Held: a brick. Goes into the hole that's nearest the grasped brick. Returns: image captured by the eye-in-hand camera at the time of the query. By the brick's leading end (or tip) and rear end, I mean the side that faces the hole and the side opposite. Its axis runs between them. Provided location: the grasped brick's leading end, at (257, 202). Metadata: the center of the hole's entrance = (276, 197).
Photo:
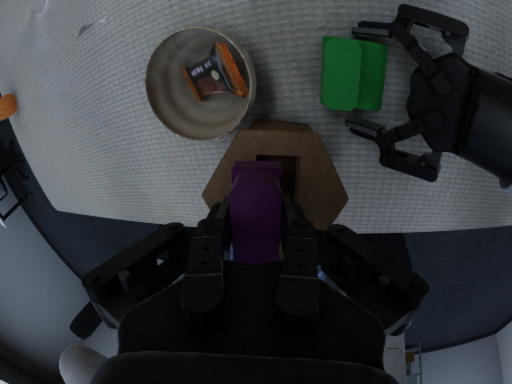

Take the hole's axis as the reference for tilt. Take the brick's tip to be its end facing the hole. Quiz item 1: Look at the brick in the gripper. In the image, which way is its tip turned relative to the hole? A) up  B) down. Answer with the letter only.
A
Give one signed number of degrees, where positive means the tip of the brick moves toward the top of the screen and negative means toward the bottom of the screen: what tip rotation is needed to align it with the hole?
-12
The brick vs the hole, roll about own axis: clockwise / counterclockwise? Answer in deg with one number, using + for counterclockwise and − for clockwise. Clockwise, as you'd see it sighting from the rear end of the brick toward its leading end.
1
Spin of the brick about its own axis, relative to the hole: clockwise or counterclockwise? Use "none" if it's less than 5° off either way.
none
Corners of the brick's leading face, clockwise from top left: (234, 160), (280, 160), (276, 238), (237, 237)
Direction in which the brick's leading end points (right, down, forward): [0.03, -0.39, 0.92]
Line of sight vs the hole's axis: 13°
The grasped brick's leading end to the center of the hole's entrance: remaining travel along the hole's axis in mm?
Can't tell exactly from nearly end-on: probably 1 to 20 mm. A side view would help.
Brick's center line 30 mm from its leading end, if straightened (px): (256, 214)
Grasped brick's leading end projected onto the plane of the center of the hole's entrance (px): (257, 197)
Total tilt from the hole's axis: 12°
